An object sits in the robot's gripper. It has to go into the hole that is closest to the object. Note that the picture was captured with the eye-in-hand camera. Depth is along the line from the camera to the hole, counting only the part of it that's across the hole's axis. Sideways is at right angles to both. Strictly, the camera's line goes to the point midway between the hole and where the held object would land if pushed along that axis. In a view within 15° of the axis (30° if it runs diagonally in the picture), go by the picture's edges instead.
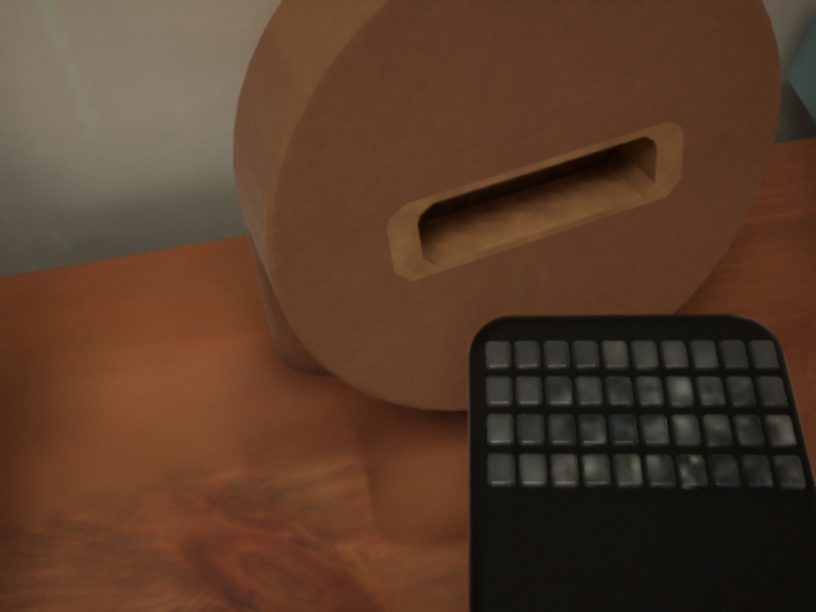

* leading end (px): (617, 328)
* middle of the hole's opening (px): (541, 201)
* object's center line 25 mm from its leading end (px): (630, 446)
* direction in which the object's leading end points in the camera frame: [0.03, -0.82, 0.58]
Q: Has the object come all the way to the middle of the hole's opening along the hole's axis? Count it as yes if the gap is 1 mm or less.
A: no
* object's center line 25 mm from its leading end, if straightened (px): (691, 415)
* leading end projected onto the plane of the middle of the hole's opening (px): (518, 212)
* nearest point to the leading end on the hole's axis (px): (643, 314)
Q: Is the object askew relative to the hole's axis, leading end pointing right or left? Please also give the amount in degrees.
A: 27° right
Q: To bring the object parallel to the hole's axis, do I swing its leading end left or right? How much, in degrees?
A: 27° left
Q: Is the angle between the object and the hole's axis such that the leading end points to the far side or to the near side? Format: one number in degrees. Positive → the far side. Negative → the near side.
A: 0
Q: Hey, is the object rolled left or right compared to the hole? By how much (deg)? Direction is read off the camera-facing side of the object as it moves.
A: 2° right
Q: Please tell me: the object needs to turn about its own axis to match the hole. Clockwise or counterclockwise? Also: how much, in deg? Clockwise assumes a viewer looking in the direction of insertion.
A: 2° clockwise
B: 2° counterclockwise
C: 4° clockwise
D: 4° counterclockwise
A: B
